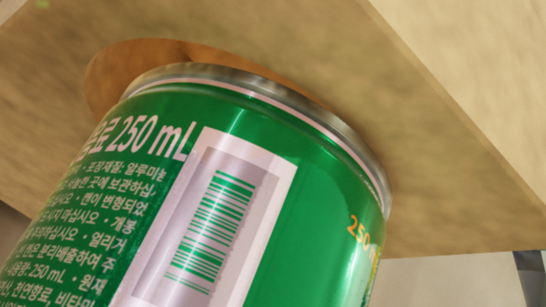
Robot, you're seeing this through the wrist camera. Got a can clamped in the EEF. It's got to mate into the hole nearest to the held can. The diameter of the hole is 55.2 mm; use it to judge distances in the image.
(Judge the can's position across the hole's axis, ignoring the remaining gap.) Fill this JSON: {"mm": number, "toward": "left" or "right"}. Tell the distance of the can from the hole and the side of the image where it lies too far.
{"mm": 5.5, "toward": "right"}
